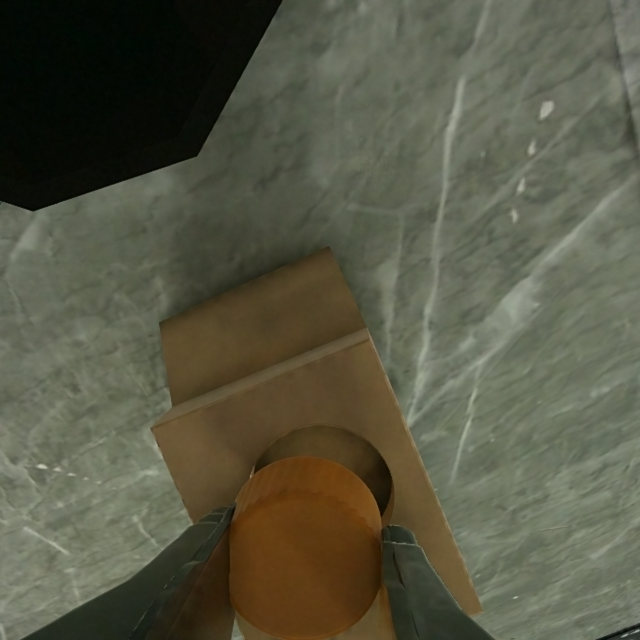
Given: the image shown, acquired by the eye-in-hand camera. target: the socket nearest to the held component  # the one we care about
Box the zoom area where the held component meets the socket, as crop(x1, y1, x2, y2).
crop(190, 320, 510, 640)
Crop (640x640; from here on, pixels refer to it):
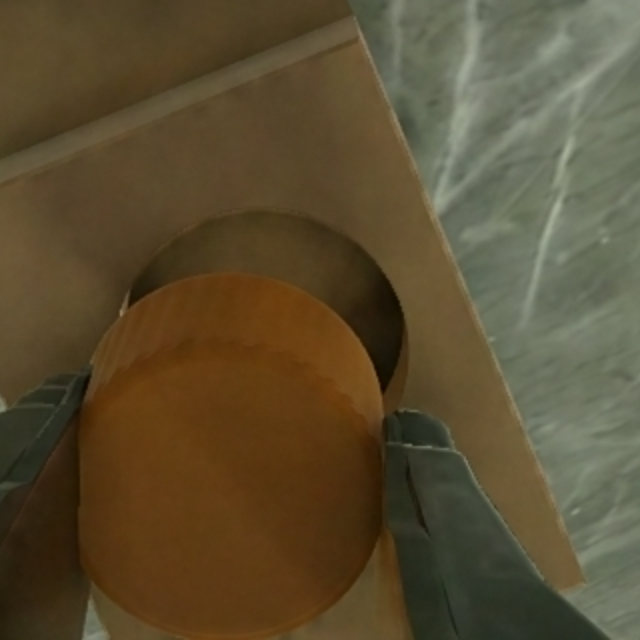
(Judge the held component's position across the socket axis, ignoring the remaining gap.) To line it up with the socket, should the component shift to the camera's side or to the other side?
the camera's side
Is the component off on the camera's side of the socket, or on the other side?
the other side
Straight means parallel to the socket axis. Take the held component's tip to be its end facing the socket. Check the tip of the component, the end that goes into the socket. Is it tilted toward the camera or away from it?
Toward the camera
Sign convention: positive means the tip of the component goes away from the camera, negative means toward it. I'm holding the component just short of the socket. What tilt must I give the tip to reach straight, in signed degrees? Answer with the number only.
5
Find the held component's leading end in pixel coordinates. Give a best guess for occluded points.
(231, 416)
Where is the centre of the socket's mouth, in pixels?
(261, 352)
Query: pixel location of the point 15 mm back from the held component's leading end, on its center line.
(221, 496)
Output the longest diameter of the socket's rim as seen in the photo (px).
294 px
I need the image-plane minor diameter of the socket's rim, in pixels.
283 px
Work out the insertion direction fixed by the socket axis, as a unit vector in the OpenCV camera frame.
[0.03, -0.10, 0.99]
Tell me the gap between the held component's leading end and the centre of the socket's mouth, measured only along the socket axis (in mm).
10.4 mm
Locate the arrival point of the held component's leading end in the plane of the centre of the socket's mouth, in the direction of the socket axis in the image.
(236, 378)
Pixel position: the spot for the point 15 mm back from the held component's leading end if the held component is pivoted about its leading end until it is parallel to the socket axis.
(222, 482)
